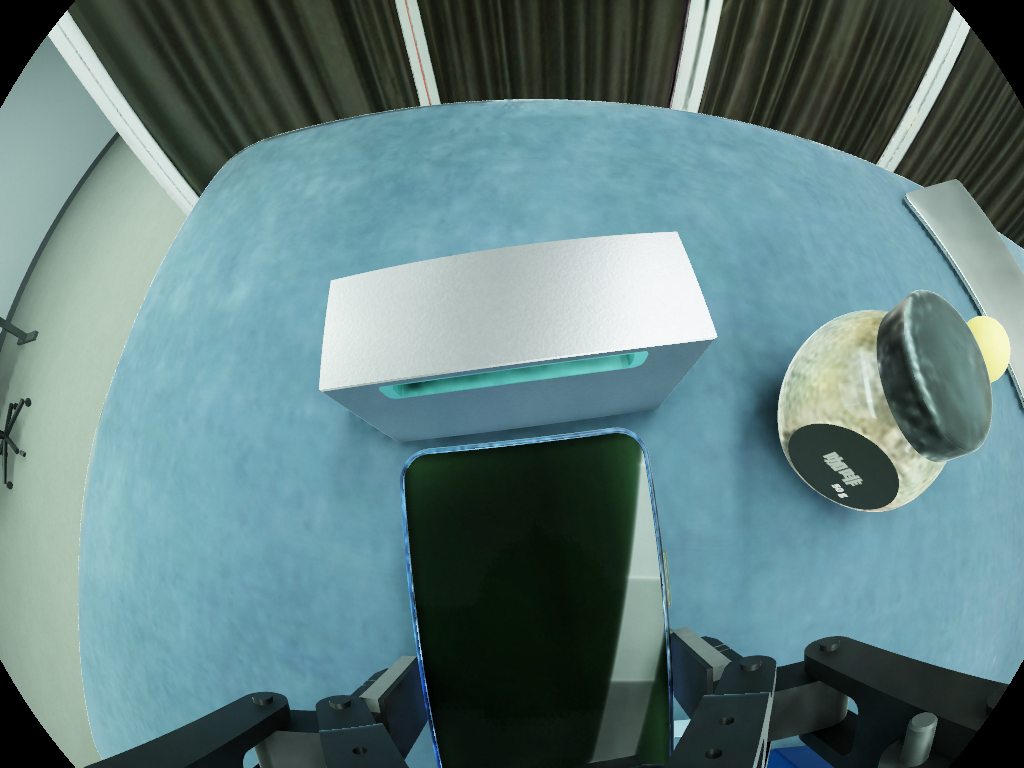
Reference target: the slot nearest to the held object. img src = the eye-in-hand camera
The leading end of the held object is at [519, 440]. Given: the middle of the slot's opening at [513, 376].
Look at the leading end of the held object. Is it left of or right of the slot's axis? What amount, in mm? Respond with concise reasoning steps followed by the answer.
Leading end at [519, 440], slot at [513, 376]
Gap along the axis ≈ 20.3 mm
Pushed straight in, it lands at [512, 378]
Its miss has a component of 1.2 px left
Scale that way ≈ 3.14 px/mm
Offset = 1.2 / 3.14 = 0.4 mm
So: left, 0.4 mm
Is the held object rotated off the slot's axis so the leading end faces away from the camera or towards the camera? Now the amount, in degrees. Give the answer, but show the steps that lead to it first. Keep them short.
If it were straight, the held object would be seen about 77° from end-on
It's seen about 79° from end-on
Its rear end leans 79 - 77 = 2° away from the camera, so its leading end points towards the camera
So: towards, 2 degrees
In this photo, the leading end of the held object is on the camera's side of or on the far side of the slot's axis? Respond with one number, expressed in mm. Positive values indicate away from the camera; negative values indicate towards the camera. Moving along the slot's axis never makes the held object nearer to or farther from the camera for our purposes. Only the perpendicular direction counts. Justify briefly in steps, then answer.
Leading end at [519, 440], slot at [513, 376]
Gap along the axis ≈ 20.3 mm
Pushed straight in, it lands at [512, 378]
Its miss has a component of 2.4 px away from the camera
Scale that way ≈ 1.17 px/mm
Offset = 2.4 / 1.17 = 2.1 mm
So: 2.1
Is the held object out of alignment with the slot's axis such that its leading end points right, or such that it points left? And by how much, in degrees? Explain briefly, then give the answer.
Leading end at [519, 440]
50 mm back along its center line: [537, 603]
If it were straight, that would be at [538, 604]
The difference has a component of 1.2 px left
At about 3.45 px/mm, that's 1.2 / 3.45 = 0.3 mm
Its rear end leans asin(0.3 / 50) = 0° that way
So: 0 degrees
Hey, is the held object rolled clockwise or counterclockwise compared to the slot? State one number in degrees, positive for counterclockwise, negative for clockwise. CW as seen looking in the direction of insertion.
-1
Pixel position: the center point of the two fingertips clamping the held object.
[547, 675]
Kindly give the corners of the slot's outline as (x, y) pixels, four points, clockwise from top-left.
[390, 386], [636, 353], [629, 367], [401, 397]
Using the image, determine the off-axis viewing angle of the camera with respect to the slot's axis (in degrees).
68 degrees
